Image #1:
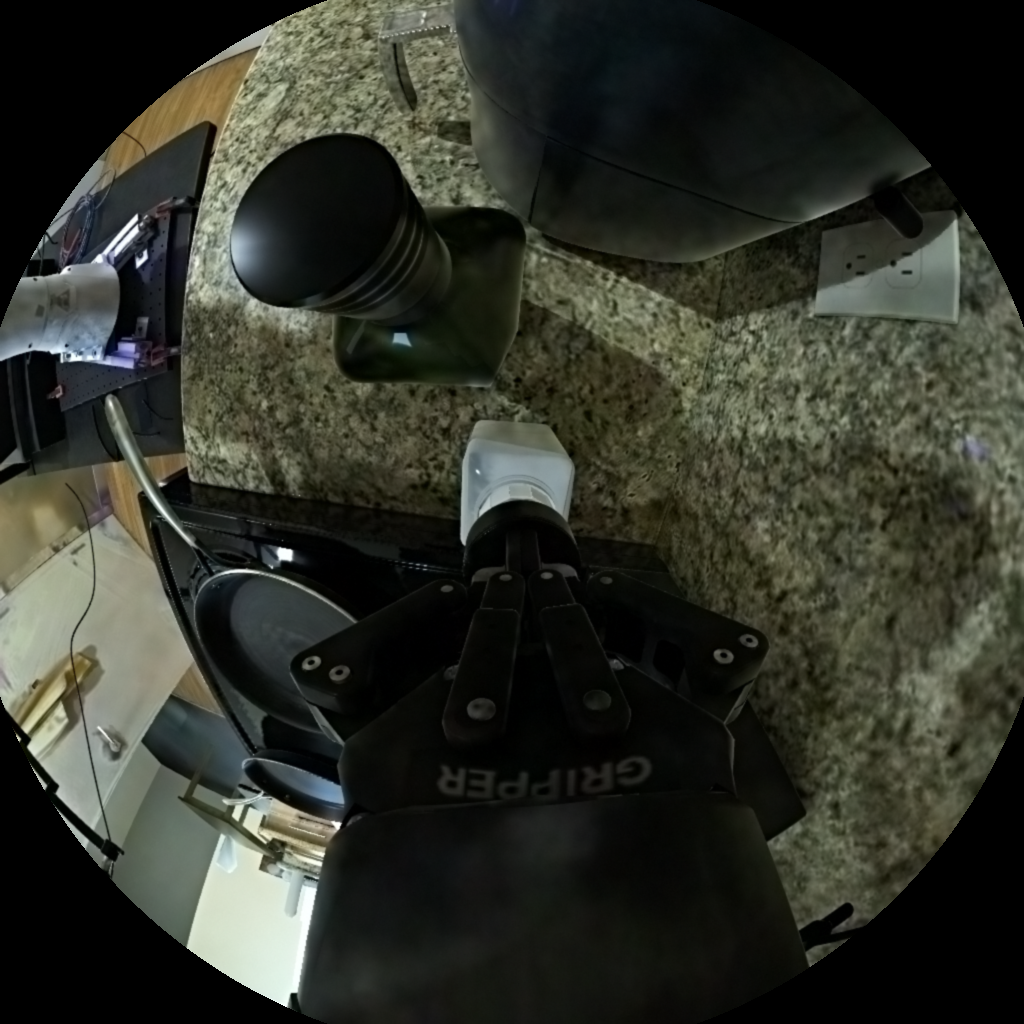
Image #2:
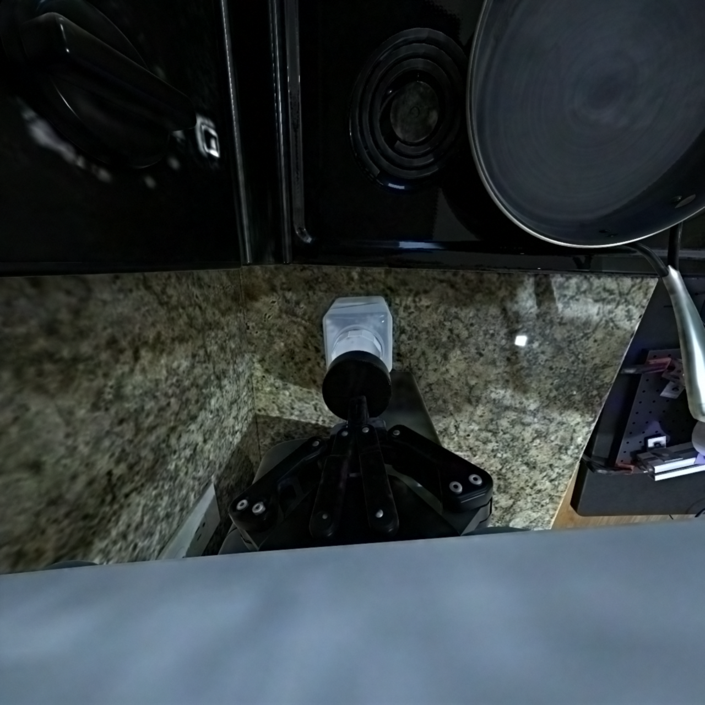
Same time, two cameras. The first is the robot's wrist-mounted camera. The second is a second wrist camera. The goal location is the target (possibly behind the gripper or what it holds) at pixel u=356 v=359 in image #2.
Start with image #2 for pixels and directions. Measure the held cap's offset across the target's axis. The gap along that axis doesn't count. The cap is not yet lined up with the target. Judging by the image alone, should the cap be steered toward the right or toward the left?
Toward the left
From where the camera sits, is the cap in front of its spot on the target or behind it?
behind
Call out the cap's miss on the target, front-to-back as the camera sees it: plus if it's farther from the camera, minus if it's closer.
+7.0 mm
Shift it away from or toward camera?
Toward
